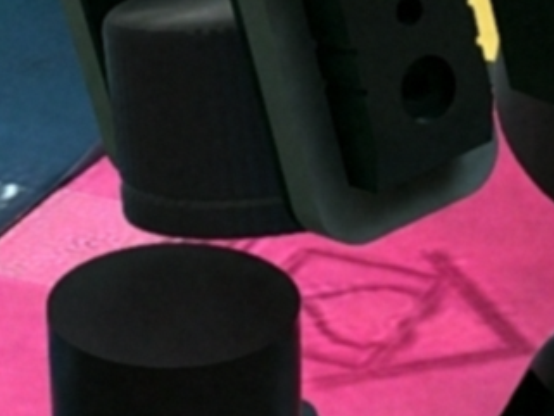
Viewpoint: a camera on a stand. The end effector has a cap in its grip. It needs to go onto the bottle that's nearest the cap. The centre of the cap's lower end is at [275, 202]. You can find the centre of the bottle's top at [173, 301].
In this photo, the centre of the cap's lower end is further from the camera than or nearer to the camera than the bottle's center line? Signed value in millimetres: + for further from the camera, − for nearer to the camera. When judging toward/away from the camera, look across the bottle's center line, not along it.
+2.6
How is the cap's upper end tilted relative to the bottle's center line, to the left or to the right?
left
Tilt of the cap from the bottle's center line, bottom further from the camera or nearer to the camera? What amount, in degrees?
13 degrees nearer
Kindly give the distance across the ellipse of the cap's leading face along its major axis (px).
307
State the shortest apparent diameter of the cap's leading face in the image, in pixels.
75
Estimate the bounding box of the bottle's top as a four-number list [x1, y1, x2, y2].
[46, 240, 301, 367]
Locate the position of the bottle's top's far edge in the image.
[174, 240]
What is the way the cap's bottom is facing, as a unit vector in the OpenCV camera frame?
[0.14, 0.96, 0.26]
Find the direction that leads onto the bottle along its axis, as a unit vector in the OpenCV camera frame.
[0.06, 0.88, 0.48]
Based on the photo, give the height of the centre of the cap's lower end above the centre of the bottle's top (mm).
10.5
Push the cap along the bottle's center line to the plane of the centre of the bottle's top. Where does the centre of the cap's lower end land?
[276, 287]
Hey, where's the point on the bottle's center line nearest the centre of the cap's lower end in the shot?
[170, 215]
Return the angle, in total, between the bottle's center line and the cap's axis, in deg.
14
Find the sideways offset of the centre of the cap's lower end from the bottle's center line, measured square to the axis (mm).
11.6
